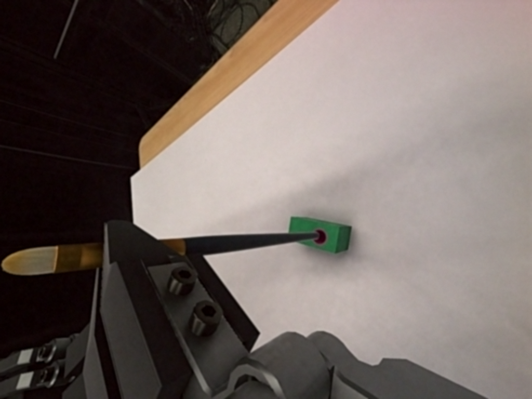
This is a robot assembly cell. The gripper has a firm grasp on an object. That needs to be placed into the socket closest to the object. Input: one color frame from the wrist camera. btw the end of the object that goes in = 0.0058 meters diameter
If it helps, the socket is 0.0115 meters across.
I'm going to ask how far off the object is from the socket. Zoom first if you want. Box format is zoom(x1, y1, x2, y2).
zoom(280, 190, 380, 290)
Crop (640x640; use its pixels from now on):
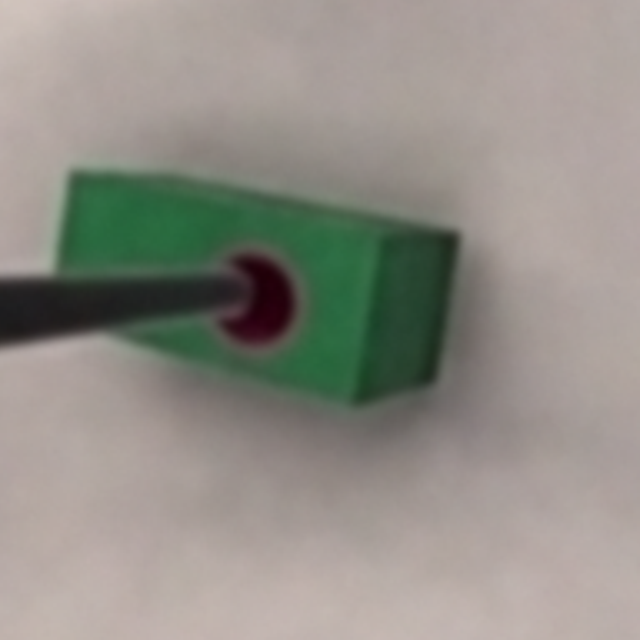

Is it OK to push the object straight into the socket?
No. Swing the object's rear end 3.5° towards the camera, pivoting on its leading end. Move the object 8.5 mm away from the camera. Then push it straight in.
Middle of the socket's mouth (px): (252, 299)
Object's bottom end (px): (234, 290)
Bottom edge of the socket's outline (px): (259, 343)
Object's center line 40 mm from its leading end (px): (32, 309)
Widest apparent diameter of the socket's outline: 89 px
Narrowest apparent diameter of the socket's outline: 80 px
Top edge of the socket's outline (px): (245, 255)
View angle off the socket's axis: 24.0°
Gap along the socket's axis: 23.7 mm
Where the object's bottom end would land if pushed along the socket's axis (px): (312, 282)
